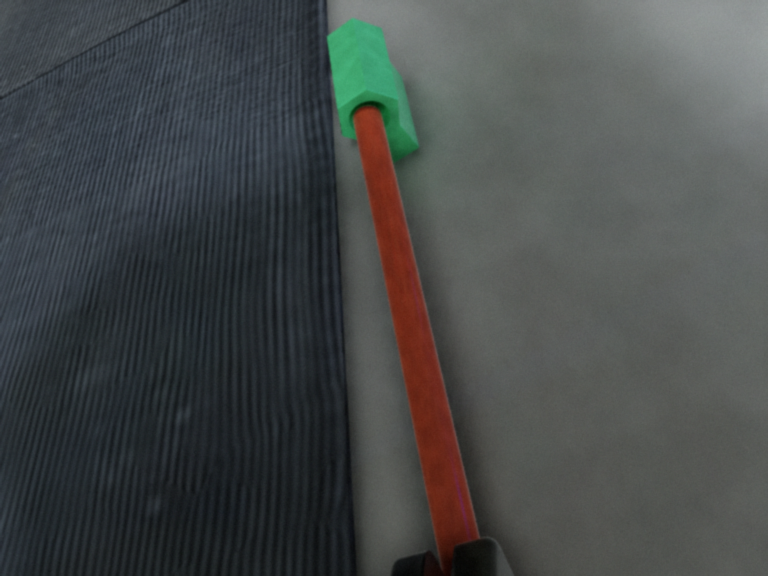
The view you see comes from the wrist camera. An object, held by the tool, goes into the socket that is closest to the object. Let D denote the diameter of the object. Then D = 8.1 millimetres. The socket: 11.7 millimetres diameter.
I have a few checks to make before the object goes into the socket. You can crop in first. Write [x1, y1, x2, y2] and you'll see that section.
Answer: [290, 90, 420, 220]
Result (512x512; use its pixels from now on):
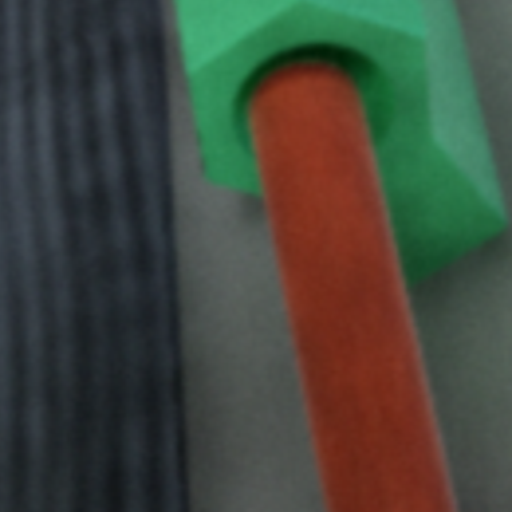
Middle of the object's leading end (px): [303, 101]
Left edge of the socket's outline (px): [233, 126]
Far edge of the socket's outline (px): [325, 174]
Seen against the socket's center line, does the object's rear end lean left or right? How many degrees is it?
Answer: 1.1° right
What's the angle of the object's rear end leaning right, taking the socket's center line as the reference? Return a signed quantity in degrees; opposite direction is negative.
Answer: +1.1
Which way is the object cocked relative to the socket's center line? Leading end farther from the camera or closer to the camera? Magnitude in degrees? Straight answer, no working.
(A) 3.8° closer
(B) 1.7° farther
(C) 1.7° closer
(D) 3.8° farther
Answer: A
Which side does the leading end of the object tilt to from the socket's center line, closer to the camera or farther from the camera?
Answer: Closer
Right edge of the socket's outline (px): [394, 95]
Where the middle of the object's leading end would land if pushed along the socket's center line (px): [301, 92]
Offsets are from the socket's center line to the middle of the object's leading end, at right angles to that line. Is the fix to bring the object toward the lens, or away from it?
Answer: Away from the lens, 2 mm.
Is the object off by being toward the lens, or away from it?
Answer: Toward the lens, 2 mm.
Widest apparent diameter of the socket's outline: 164 px
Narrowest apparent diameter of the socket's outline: 130 px
